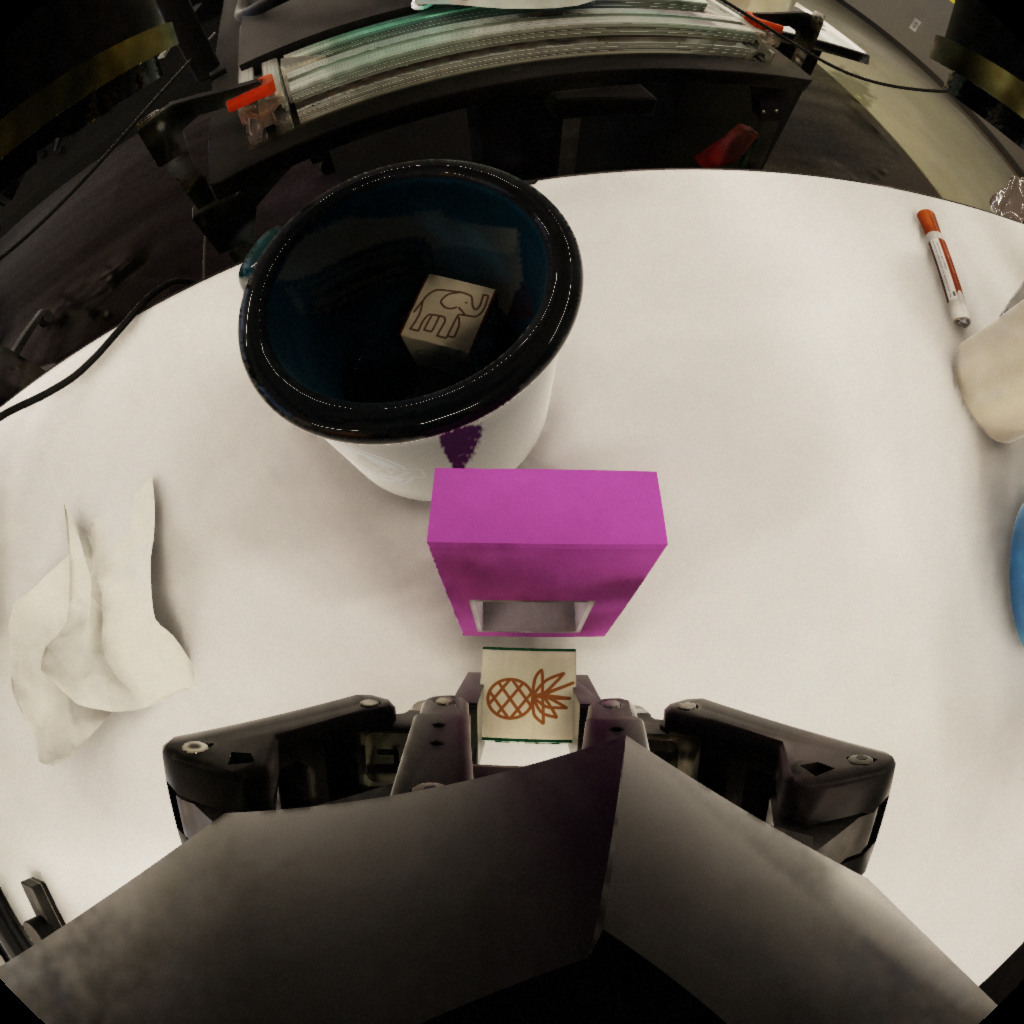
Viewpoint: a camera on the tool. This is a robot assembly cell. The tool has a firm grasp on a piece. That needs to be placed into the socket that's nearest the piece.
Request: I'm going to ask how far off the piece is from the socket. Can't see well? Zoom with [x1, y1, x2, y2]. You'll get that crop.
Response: [420, 560, 670, 810]
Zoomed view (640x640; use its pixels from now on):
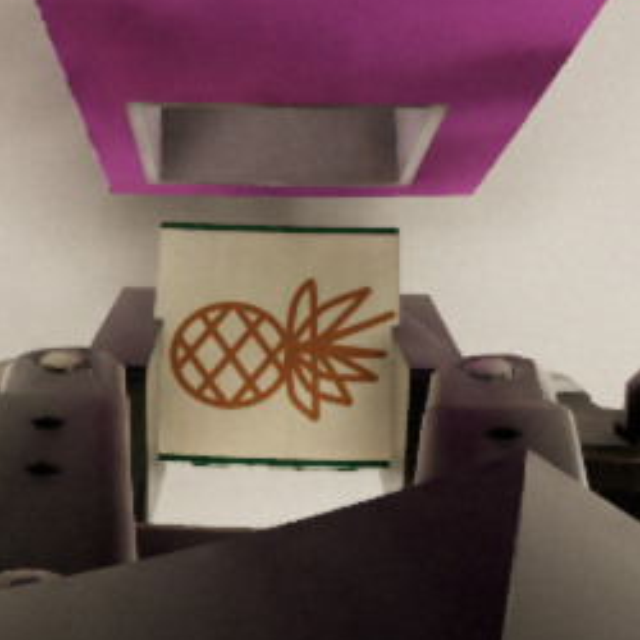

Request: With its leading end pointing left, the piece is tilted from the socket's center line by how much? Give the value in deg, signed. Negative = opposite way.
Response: -1.6

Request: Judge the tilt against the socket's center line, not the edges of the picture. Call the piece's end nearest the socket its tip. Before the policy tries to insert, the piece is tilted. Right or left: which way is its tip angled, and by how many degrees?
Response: Right, 1.6 degrees

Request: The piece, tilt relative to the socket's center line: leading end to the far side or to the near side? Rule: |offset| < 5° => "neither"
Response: neither

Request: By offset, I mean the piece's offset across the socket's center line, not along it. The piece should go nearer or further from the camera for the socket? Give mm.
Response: Nearer, 12 mm.

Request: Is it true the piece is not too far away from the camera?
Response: No
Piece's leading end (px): (281, 248)
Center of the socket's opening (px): (282, 149)
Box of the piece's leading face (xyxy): [159, 221, 400, 270]
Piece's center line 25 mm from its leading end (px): (274, 434)
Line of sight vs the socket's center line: 73.8°
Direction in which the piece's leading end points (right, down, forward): [0.04, -0.88, 0.48]
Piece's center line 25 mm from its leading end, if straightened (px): (279, 434)
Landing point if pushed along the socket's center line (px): (281, 174)
